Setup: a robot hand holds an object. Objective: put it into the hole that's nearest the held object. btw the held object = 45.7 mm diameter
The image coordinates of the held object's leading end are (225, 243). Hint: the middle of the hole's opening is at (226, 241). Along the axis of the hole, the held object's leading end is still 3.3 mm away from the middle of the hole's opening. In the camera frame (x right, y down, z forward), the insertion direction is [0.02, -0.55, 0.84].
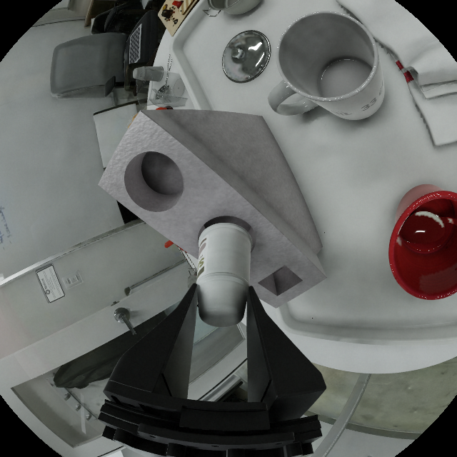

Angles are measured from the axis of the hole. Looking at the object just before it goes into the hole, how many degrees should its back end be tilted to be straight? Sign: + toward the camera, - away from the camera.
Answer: +6°
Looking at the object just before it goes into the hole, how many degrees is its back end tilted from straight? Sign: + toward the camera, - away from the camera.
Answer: -6°
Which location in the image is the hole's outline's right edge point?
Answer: (255, 242)
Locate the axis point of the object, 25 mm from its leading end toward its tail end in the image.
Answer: (224, 266)
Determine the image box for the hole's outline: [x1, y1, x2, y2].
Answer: [197, 215, 256, 262]
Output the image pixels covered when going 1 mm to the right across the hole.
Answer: 1.2
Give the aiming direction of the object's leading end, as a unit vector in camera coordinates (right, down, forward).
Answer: [0.02, -0.63, 0.78]
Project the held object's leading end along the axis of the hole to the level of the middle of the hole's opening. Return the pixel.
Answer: (225, 241)
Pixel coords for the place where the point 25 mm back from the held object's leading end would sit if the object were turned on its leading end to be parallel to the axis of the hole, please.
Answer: (224, 263)
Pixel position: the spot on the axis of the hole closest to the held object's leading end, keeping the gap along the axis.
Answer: (226, 243)
